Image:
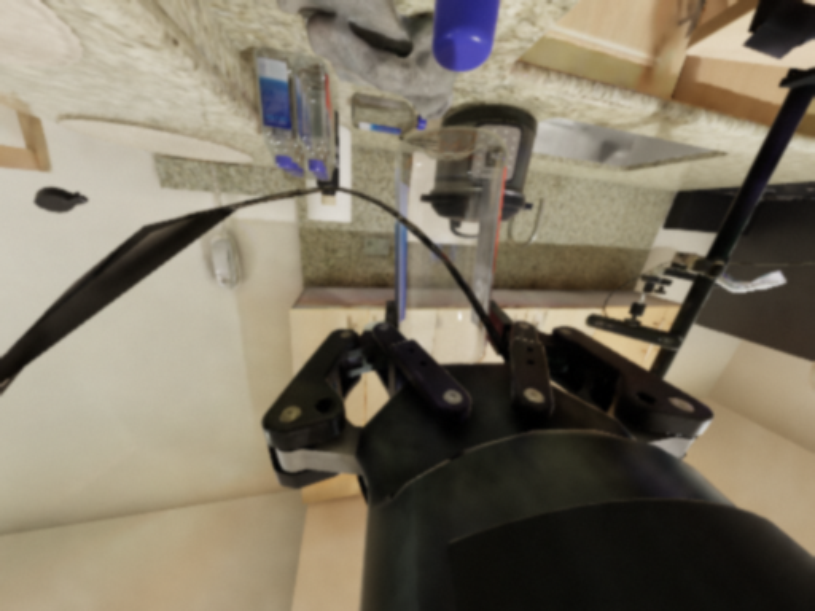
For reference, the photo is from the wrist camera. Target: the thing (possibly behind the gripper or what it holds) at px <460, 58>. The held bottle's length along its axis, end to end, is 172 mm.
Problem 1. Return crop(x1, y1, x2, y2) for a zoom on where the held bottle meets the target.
crop(230, 0, 590, 360)
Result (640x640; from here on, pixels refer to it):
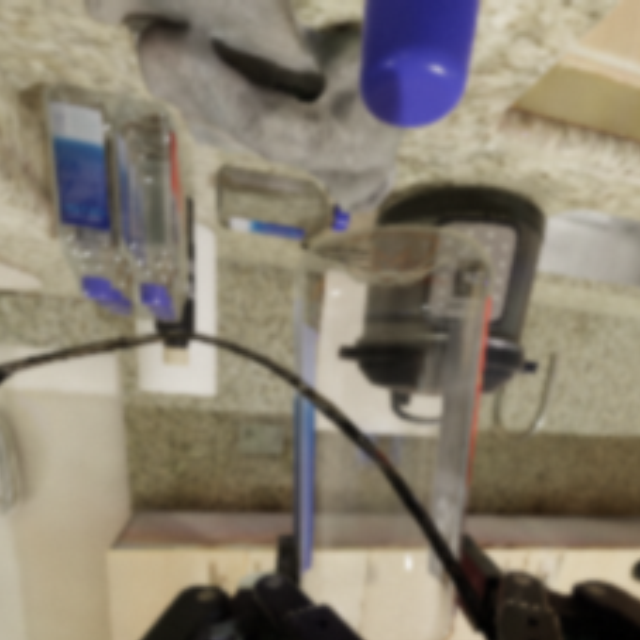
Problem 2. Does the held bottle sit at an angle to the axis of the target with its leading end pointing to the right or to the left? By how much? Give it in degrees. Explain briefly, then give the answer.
Leading end at [389, 254]
50 mm back along its center line: [380, 414]
If it were straight, that would be at [370, 413]
The difference has a component of 9.6 px to the right
At about 2.76 px/mm, that's 9.6 / 2.76 = 3.5 mm
Its back end leans asin(3.5 / 50) = 4° that way, so its leading end points to the left
Final answer: Left, 4°
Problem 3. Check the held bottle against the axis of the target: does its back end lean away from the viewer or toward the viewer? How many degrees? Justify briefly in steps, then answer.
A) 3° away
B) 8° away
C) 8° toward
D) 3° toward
If it were straight, the held bottle would be seen about 75° from end-on
It's seen about 72° from end-on
Its back end leans 75 - 72 = 3° toward the viewer, so its leading end points away from the viewer
Final answer: D
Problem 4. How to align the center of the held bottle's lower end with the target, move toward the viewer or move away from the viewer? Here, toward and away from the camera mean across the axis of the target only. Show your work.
Leading end at [389, 254], target at [409, 104]
Gap along the axis ≈ 36.2 mm
Pushed straight on, it lands at [405, 113]
Its miss has a component of 9.0 px away from the viewer
Scale that way ≈ 2.14 px/mm
Offset = 9.0 / 2.14 = 4.2 mm
Final answer: Toward
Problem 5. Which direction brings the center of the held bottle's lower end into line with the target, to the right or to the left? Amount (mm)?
Right, 0.9 mm
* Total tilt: 5°
